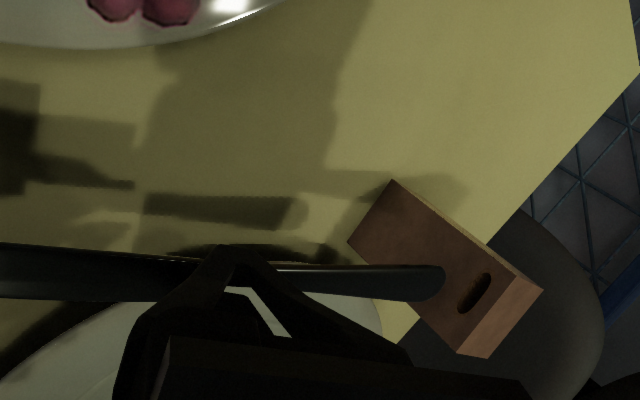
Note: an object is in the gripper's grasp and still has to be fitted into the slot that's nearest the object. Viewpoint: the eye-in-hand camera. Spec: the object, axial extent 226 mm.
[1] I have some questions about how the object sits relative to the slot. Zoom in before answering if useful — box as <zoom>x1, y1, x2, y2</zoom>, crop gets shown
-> <zoom>320, 190, 530, 400</zoom>
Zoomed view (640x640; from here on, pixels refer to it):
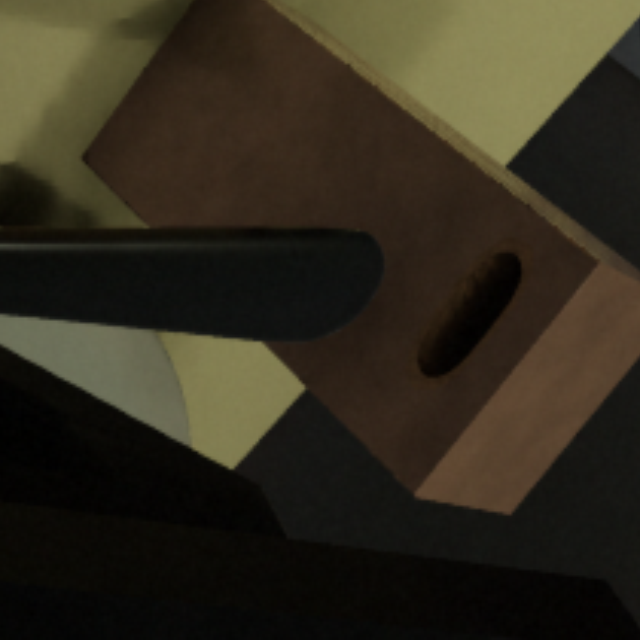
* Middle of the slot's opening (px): [468, 314]
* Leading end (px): [375, 288]
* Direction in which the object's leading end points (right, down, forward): [0.83, 0.12, 0.55]
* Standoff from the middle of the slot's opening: 25.0 mm
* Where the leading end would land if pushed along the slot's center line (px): [447, 315]

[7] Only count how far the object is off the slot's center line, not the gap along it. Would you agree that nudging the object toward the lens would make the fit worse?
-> No

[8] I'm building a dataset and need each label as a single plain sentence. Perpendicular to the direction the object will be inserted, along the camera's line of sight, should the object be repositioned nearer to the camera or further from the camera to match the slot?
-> It should be repositioned nearer to the camera.

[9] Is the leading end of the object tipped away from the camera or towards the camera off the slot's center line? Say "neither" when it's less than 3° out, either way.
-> Towards

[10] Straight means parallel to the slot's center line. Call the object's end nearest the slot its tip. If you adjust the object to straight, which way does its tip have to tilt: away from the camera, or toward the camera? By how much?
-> Away from the camera, 12 degrees

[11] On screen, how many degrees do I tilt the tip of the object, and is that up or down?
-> 13°, down

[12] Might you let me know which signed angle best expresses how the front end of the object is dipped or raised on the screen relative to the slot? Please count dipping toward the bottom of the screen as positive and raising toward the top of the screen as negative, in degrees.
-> -13°
